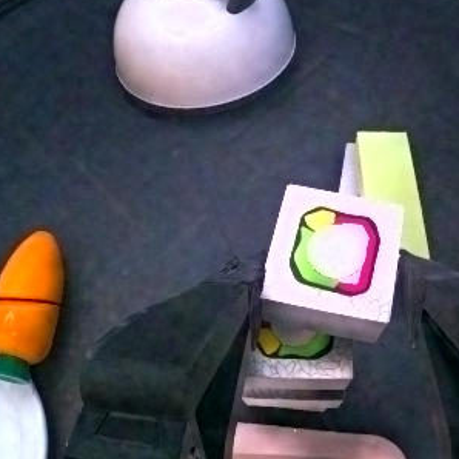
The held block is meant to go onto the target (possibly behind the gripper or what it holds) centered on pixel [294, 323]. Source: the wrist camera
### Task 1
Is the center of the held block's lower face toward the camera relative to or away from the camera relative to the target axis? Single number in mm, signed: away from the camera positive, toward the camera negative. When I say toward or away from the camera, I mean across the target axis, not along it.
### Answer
+15.3
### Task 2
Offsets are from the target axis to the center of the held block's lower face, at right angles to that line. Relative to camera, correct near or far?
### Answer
Near
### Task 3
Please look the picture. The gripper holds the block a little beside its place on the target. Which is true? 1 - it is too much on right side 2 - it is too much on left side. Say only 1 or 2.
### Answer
1
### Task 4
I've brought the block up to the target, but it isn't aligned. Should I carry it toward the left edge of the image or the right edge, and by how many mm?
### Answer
The left edge, 9.8 mm
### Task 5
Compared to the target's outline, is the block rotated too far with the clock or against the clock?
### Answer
with
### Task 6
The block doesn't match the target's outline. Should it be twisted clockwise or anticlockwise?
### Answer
anticlockwise
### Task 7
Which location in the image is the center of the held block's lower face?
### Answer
(329, 279)
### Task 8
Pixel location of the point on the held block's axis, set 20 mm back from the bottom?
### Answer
(334, 253)
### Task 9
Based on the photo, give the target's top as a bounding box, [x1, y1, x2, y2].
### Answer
[232, 269, 354, 379]
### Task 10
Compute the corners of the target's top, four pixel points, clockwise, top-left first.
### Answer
(240, 269), (351, 272), (354, 379), (232, 376)
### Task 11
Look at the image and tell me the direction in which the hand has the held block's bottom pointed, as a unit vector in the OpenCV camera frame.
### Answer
[-0.02, 0.50, 0.87]
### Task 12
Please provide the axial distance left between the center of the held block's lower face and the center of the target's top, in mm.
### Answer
3.7 mm
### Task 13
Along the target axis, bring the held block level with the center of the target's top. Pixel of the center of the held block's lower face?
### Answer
(328, 283)
